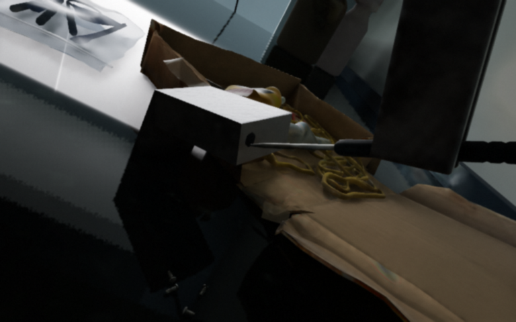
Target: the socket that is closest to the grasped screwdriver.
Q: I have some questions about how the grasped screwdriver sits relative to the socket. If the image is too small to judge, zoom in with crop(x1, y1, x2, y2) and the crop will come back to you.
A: crop(220, 80, 340, 200)
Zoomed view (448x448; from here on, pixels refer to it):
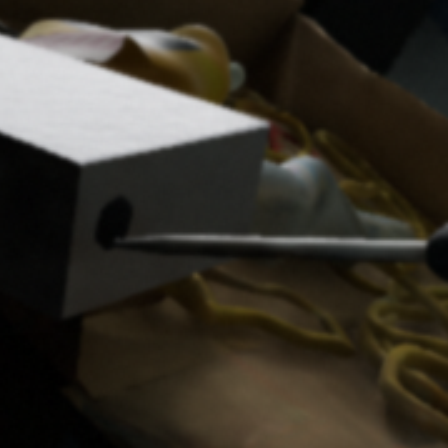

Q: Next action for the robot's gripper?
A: Swing the grasped screwdriver's rear end 17° down in the image and 4° away from the camera, pivoting on its leading end. Move the grasped screwdriver 2 mm up in the image. Then push it straight in.

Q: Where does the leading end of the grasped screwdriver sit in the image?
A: [116, 243]

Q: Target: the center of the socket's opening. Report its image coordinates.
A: [114, 223]

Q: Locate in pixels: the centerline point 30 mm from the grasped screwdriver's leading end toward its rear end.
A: [411, 252]

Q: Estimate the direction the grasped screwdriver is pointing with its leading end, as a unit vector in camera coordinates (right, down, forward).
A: [-0.81, -0.05, 0.59]

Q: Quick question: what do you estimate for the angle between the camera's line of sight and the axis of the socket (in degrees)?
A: 54°

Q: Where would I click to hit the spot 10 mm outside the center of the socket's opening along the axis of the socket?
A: [196, 257]

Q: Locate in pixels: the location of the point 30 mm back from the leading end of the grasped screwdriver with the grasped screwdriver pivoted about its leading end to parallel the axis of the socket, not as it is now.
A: [391, 363]

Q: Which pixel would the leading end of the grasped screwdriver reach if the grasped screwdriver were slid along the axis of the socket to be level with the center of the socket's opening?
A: [108, 240]

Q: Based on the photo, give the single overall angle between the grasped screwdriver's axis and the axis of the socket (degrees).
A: 18°
